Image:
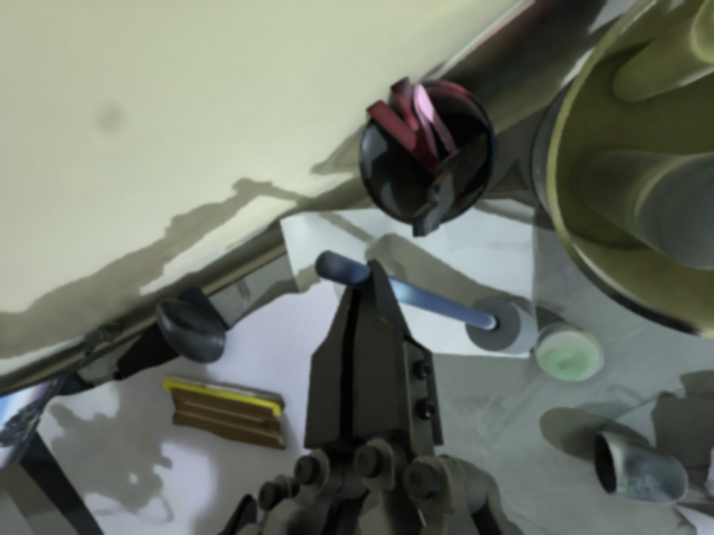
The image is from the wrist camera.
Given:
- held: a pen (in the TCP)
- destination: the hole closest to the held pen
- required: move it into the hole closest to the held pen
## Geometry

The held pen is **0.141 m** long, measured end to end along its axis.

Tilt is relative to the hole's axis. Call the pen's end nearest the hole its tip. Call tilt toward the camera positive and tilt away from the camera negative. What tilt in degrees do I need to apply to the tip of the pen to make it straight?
-3.6°
